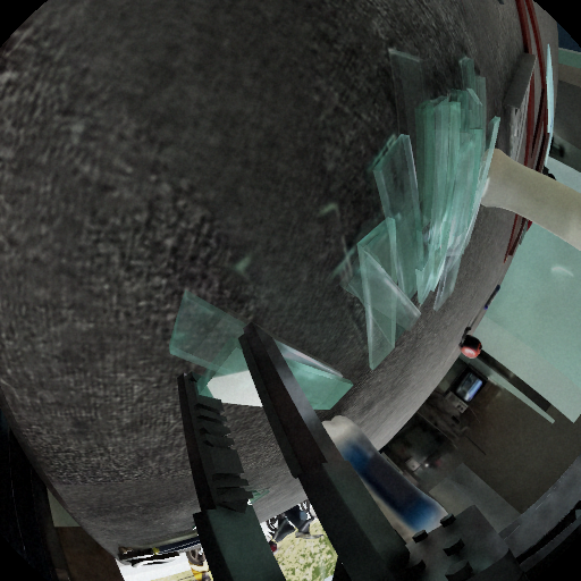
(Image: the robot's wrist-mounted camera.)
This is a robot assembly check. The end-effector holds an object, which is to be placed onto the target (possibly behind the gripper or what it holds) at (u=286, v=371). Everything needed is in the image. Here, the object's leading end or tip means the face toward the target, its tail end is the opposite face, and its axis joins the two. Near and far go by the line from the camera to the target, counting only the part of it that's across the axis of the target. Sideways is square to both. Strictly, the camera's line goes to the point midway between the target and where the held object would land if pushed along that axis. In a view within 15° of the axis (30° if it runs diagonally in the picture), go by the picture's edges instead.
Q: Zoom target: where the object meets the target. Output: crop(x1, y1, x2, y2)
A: crop(110, 170, 420, 480)
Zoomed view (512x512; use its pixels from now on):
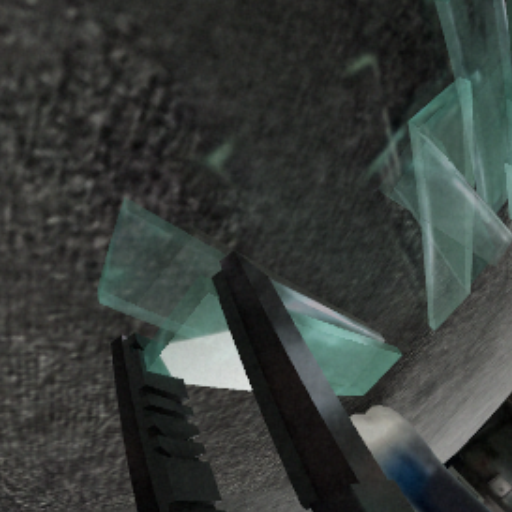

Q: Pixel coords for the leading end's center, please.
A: [312, 357]

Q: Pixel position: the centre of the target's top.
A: [291, 333]

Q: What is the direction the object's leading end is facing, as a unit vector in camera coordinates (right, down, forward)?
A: [-0.58, -0.53, 0.62]

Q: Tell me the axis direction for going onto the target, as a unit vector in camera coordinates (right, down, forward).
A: [-0.56, -0.49, 0.67]

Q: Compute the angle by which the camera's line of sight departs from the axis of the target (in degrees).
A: 61

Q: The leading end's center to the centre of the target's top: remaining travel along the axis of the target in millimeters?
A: 11.1 mm

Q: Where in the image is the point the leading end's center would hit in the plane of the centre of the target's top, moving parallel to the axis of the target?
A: [291, 332]

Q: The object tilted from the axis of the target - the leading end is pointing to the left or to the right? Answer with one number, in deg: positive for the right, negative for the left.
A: 0

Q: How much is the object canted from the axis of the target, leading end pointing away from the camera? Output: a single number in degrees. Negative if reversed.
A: -4

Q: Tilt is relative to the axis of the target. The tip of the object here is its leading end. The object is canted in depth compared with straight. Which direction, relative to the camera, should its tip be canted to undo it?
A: Away from the camera
